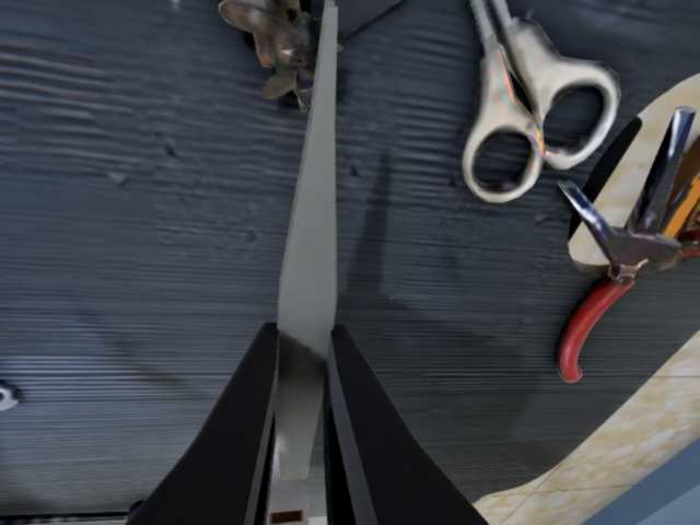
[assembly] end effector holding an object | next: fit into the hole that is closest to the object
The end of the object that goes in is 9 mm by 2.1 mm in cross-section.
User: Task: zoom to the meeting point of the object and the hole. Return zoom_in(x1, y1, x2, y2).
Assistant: zoom_in(210, 395, 340, 525)
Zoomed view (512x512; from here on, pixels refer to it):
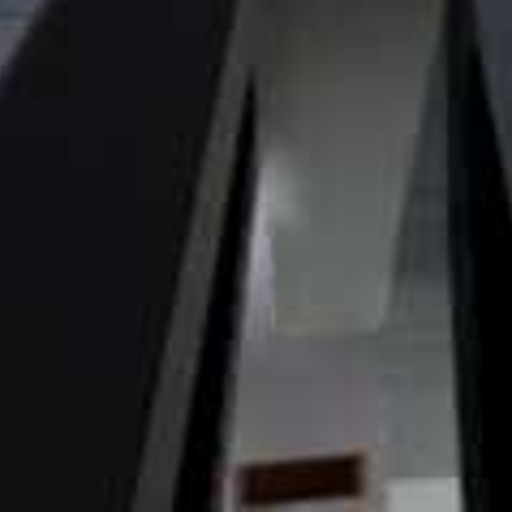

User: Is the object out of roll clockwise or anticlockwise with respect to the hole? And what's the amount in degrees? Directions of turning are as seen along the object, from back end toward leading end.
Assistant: 2° clockwise
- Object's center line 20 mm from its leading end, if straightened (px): [341, 179]
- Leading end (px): [326, 320]
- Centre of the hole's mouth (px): [300, 480]
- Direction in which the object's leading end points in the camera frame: [-0.12, 0.78, 0.61]
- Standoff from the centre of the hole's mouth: 39.3 mm
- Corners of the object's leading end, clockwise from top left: [272, 309], [380, 304], [380, 331], [271, 337]
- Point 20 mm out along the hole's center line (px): [310, 383]
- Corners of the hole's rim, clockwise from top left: [243, 466], [356, 456], [358, 494], [243, 506]
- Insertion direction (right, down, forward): [-0.14, 0.78, 0.61]

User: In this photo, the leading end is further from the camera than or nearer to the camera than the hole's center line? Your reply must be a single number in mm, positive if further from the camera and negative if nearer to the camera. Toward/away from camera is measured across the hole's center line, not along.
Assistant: -3.6

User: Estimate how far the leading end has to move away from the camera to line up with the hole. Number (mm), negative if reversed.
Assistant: 3.6
